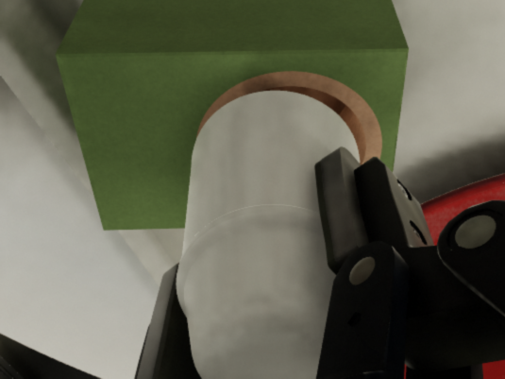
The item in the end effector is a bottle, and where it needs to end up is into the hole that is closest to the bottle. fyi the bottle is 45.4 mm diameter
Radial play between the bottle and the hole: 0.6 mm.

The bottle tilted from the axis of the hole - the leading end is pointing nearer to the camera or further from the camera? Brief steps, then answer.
If it were straight, the bottle would be seen about 40° from end-on
It's seen about 31° from end-on
Its rear end leans 40 - 31 = 9° nearer to the camera, so its leading end points further from the camera
Answer: Further
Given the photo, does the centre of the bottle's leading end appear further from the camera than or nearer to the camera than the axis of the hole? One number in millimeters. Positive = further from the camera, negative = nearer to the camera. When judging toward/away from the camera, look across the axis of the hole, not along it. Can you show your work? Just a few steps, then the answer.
Leading end at [276, 165], hole at [289, 151]
Gap along the axis ≈ 17.6 mm
Pushed straight in, it lands at [275, 127]
Its miss has a component of 24.1 px nearer to the camera
Scale that way ≈ 2.65 px/mm
Offset = 24.1 / 2.65 = 9.1 mm
Answer: -9.1
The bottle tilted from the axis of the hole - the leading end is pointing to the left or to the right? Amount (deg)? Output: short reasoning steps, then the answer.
Leading end at [276, 165]
50 mm back along its center line: [273, 293]
If it were straight, that would be at [278, 318]
The difference has a component of 4.2 px to the left
At about 4.83 px/mm, that's 4.2 / 4.83 = 0.9 mm
Its rear end leans asin(0.9 / 50) = 1° that way, so its leading end points to the right
Answer: Right, 1 deg
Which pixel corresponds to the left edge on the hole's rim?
[212, 153]
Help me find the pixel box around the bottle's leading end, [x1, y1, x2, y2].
[192, 89, 358, 232]
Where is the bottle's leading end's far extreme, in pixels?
[278, 232]
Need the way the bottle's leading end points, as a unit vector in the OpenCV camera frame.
[-0.02, -0.50, 0.87]
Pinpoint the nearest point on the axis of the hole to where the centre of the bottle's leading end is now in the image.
[291, 190]
